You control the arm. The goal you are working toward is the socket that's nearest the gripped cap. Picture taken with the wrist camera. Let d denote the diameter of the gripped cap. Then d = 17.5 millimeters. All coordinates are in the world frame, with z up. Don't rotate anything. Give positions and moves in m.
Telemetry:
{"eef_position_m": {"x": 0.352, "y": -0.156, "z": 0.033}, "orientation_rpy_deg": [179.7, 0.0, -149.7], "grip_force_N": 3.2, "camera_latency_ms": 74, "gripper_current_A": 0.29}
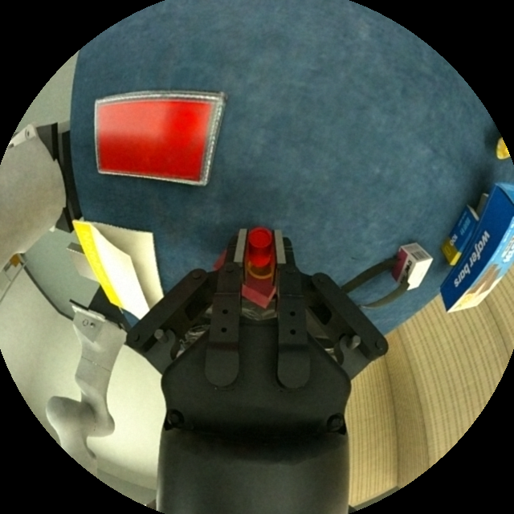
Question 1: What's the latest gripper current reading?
0.29 A

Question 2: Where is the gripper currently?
{"x": 0.352, "y": -0.156, "z": 0.033}
